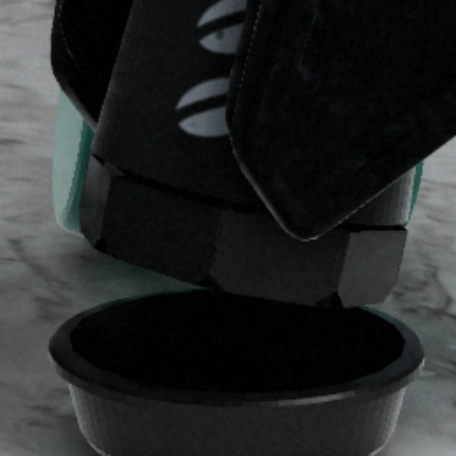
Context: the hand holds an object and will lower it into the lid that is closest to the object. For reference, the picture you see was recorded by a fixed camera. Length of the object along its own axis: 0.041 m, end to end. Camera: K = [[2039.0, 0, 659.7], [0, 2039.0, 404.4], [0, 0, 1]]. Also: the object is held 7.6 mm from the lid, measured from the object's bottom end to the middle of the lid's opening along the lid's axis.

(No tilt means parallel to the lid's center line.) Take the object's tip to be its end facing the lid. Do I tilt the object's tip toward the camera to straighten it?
No.

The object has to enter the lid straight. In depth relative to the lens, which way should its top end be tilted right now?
Toward the lens

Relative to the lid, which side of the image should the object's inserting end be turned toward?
Right

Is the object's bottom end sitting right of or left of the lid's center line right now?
Left
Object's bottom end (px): x=234, y=264
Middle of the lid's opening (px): x=240, y=338
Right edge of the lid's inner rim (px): x=405, y=341
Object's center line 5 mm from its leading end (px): x=244, y=214
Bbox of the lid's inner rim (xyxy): [69, 291, 403, 393]
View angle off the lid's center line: 71.8°
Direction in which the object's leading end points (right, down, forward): [-0.25, 0.95, 0.20]
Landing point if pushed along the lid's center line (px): x=233, y=338
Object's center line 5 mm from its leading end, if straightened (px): x=234, y=214
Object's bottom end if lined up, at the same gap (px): x=241, y=264
